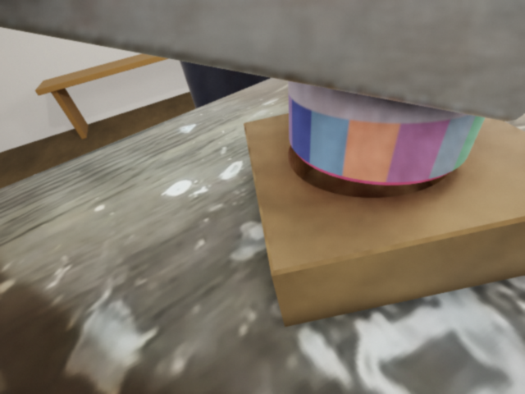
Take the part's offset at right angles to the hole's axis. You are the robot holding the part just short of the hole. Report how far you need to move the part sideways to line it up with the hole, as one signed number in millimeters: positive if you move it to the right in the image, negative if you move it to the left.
-1.2 mm

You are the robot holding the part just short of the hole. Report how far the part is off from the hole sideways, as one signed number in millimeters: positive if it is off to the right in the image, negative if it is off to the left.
+1.2 mm

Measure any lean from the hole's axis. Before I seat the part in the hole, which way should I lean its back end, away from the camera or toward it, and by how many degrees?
Toward the camera, by 3 degrees.

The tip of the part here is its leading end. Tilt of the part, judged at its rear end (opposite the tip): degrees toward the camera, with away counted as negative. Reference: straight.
-3°

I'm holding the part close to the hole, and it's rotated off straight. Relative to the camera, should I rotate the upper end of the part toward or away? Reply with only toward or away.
toward

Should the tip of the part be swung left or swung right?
It should be swung right.

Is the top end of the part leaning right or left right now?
Right

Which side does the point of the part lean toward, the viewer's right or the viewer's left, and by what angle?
The viewer's left, 5°

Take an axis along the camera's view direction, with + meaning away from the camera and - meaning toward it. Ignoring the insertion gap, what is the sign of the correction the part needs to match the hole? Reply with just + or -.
+
